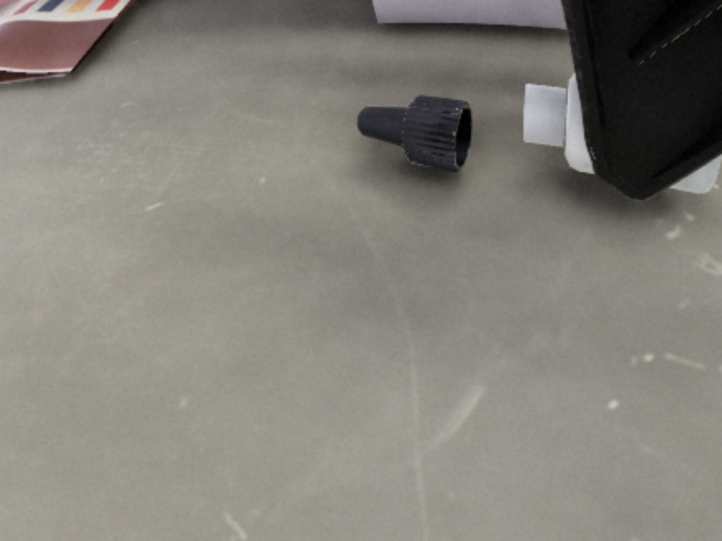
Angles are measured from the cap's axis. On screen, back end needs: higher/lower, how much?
Lower, 5°

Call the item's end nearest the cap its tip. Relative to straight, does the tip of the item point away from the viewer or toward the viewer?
toward

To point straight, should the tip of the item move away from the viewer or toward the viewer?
away

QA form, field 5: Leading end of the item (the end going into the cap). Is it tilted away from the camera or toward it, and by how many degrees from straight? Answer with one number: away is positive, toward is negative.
-6°

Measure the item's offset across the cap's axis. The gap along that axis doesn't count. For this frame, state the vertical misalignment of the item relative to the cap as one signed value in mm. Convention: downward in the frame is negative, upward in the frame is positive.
+7.6 mm
